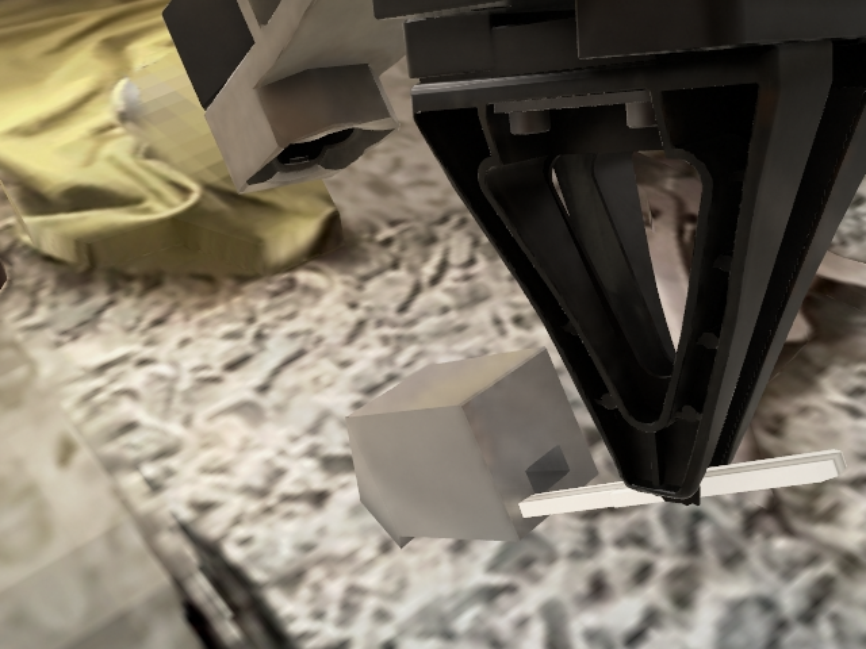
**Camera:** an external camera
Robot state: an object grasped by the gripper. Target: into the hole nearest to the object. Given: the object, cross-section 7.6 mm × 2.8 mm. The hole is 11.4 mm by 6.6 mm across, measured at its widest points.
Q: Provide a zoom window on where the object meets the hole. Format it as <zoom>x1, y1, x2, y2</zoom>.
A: <zoom>410, 350, 680, 620</zoom>
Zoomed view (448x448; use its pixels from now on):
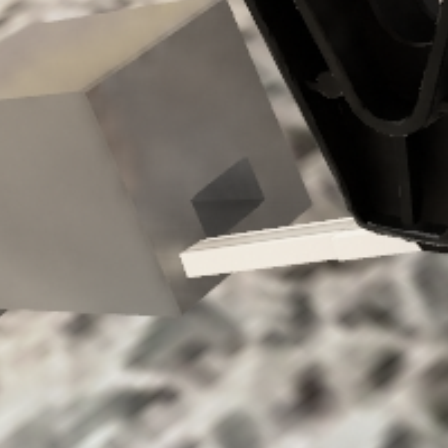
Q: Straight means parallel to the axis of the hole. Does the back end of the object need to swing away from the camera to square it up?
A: No
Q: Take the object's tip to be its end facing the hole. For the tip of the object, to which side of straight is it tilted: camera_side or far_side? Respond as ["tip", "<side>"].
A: ["tip", "camera_side"]
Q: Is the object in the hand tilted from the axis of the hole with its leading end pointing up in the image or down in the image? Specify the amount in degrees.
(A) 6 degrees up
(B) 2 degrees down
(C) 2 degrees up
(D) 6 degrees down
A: D
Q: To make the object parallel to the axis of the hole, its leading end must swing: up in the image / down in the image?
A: Up
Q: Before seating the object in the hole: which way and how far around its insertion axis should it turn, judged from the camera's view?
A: counterclockwise 8°
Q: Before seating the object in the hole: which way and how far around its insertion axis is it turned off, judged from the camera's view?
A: clockwise 8°
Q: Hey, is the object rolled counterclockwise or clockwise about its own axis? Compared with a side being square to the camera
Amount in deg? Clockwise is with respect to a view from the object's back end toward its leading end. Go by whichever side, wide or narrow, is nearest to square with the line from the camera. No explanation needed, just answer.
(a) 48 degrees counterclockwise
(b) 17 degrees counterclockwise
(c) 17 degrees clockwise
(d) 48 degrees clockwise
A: b
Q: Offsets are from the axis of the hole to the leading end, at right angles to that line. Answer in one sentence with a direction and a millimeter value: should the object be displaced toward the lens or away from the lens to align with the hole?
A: It should be displaced 8 mm away from the lens.
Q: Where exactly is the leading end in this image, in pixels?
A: (194, 258)
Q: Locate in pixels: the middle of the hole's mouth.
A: (228, 199)
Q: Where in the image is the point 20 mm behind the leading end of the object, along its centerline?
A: (324, 240)
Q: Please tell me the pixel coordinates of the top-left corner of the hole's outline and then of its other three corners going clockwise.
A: (190, 198), (246, 154), (265, 200), (210, 245)
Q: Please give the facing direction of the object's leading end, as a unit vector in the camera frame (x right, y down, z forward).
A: [-0.67, 0.22, 0.70]
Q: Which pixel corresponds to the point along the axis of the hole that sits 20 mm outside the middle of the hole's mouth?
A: (349, 196)
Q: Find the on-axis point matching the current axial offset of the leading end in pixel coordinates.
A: (239, 199)
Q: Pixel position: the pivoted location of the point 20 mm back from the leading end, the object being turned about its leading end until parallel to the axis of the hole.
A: (316, 259)
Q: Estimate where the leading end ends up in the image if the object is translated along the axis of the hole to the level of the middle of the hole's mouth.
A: (183, 258)
